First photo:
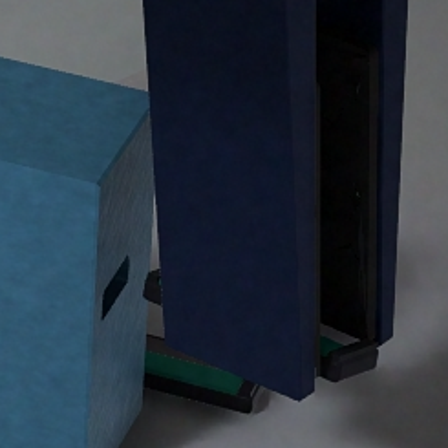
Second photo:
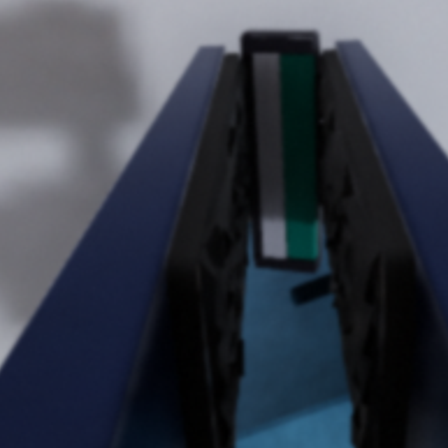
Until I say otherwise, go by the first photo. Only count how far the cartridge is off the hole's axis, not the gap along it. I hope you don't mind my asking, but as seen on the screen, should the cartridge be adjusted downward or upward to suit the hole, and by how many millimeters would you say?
Downward, 3.1 mm

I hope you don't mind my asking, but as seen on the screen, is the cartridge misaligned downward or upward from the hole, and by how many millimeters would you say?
Upward, 3.1 mm

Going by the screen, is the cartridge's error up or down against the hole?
The error is up on the screen.

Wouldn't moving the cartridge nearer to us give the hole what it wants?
Yes

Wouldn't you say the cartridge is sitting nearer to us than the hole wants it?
No

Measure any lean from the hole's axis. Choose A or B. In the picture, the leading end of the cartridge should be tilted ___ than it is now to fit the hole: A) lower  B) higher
A

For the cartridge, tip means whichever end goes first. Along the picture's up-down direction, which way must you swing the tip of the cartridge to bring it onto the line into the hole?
Downward

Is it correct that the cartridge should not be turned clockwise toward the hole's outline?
Yes

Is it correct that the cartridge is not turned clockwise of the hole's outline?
No

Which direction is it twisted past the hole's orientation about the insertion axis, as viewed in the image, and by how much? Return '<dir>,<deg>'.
clockwise,16

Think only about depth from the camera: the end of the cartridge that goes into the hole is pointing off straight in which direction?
Away from the camera

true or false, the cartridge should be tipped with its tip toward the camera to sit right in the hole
true
